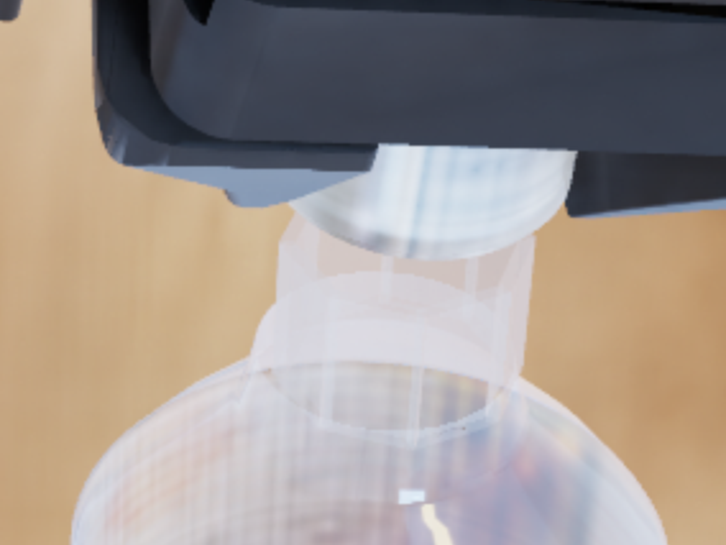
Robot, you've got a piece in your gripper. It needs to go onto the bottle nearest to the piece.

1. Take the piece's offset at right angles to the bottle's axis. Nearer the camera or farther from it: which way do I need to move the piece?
Farther from it.

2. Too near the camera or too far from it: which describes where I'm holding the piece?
Too near the camera.

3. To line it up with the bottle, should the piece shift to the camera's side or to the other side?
the other side

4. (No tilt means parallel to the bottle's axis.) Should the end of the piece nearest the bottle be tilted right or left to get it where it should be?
right

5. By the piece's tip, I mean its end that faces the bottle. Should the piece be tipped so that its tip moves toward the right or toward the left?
Its tip should move toward the right.

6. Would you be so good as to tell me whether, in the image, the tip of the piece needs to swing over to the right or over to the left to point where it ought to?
It needs to swing 4.2° over to the right.

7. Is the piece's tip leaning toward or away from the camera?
It's leaning away from the camera.
